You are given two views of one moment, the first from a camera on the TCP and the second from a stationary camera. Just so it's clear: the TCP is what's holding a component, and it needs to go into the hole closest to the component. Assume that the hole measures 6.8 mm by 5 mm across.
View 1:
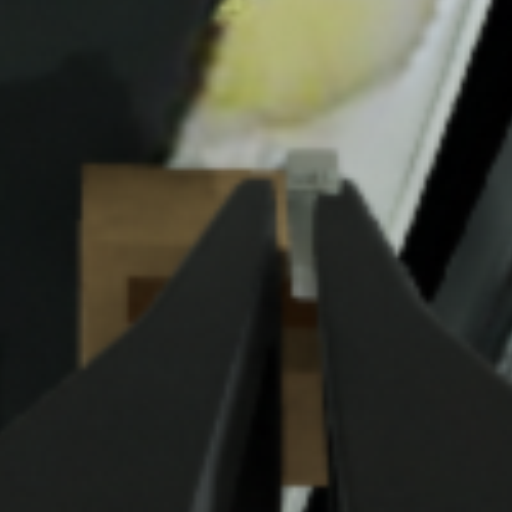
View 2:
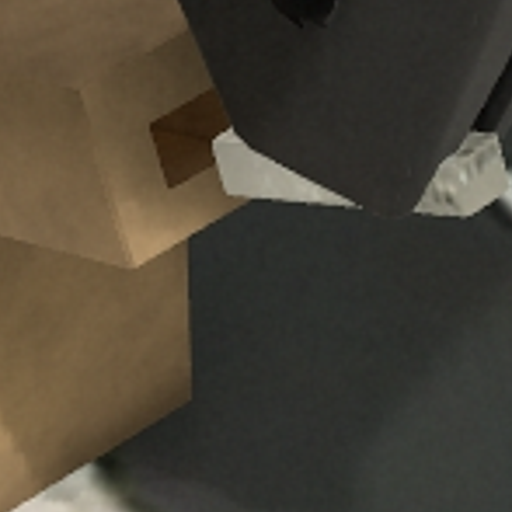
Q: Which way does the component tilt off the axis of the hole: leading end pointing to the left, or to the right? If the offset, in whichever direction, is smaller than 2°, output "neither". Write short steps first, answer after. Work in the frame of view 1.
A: Leading end at (322, 280)
20 mm back along its center line: (314, 176)
If it were straight, that would be at (351, 178)
The difference has a component of 36.2 px to the left
At about 11.72 px/mm, that's 36.2 / 11.72 = 3.1 mm
Its rear end leans asin(3.1 / 20) = 9° that way, so its leading end points to the right
So: Right
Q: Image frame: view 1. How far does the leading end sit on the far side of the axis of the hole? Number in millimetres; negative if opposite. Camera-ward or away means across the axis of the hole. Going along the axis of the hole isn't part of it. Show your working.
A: View 1: leading end at (322, 280), hole at (317, 305)
View 2: leading end at (242, 150), hole at (195, 136)
Let g be the gap along the axis, d the offset away from view 1's camera, and s the offset to the right in view 1
s ≈ -0.2 mm
In view 1 it looks 2.4 mm out along the axis: 0.44 g + 0.9 d = 2.4
In view 2 it looks 3.2 mm out along the axis: 0.62 g + 0.26 d - 0.74 s = 3.2
Solving: g = 4.8 mm, d = 0.3 mm
So: 0.3
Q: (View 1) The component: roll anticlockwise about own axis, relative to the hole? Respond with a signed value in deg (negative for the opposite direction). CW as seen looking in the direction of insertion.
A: -1
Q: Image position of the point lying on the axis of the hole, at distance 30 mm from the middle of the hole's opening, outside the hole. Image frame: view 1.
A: (360, 151)
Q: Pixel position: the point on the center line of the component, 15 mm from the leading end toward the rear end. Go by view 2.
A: (408, 168)
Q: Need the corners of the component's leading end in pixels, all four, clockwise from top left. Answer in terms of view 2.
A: (207, 142), (262, 105), (276, 158), (222, 195)
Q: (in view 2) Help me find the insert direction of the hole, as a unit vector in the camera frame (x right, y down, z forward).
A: [-0.65, -0.19, 0.74]
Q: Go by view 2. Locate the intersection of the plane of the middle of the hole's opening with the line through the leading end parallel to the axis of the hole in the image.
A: (197, 140)
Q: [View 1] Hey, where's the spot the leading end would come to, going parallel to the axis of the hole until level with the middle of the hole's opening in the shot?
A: (316, 302)
